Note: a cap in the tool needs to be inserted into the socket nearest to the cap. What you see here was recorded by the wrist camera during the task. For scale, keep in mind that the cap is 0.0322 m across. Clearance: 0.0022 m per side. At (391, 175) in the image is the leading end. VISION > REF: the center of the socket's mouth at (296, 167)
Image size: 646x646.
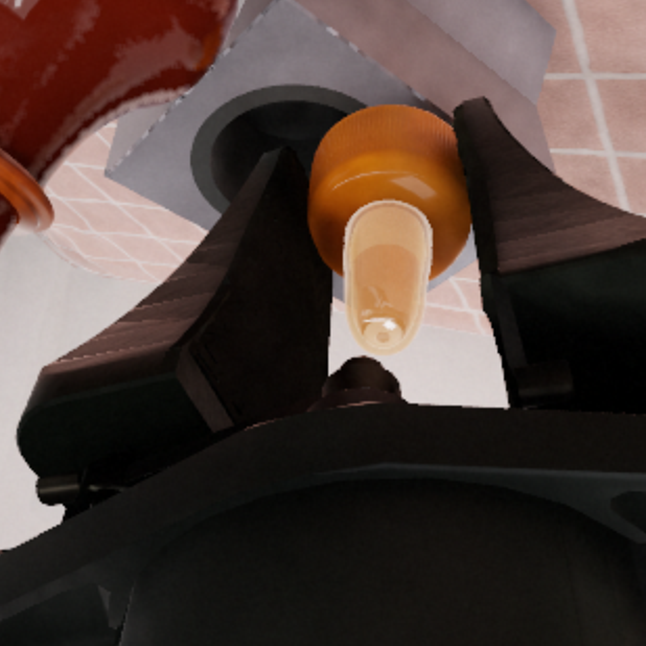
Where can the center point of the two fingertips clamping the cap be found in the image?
(387, 173)

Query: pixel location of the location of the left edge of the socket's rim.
(210, 170)

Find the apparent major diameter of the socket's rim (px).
172 px

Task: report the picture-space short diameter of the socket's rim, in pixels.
124 px

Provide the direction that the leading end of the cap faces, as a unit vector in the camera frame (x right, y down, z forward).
[0.03, -0.50, 0.87]

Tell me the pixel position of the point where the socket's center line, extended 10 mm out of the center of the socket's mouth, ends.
(295, 201)

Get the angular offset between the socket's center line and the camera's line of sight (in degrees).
43°

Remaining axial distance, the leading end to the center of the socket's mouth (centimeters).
0.94 cm

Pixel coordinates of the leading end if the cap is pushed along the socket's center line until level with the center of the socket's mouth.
(388, 144)

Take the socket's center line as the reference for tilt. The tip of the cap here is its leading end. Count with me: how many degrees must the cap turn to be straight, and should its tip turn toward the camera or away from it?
14 degrees, toward the camera.

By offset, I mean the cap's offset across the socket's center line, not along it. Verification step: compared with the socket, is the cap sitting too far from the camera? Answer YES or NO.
NO

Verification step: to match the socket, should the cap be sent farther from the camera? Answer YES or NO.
YES

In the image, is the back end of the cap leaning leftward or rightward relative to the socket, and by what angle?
Leftward, 4°

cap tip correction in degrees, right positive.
-4

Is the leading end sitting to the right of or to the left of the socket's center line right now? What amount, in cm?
Right, 1.97 cm

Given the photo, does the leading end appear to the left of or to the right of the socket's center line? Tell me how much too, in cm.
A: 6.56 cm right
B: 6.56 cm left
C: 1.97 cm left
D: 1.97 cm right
D
